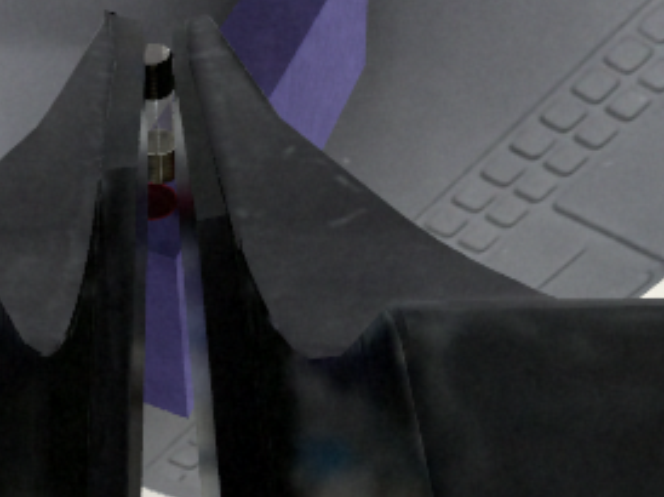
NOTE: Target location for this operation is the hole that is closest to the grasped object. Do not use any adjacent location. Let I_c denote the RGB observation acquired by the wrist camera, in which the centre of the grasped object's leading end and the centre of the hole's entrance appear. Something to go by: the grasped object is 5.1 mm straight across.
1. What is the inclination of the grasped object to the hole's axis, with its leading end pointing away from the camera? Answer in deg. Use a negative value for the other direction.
0
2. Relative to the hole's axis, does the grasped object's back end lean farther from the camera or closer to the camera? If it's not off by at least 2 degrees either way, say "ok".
ok
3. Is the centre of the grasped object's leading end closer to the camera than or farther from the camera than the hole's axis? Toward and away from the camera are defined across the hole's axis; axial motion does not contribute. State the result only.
closer
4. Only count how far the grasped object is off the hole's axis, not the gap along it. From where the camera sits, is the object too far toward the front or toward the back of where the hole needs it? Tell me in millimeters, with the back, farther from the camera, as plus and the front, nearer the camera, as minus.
-3.1 mm
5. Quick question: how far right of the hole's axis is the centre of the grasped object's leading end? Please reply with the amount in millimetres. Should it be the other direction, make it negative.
+1.5
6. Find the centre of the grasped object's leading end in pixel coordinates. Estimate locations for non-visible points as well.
(160, 172)
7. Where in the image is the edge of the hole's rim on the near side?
(153, 218)
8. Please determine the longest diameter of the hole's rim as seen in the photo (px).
49
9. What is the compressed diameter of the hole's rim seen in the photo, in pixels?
34
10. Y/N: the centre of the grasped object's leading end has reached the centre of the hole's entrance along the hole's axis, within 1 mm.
no
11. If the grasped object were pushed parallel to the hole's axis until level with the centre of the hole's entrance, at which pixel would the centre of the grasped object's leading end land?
(164, 216)
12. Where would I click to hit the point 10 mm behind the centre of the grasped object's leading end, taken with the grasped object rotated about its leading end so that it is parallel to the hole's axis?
(155, 113)
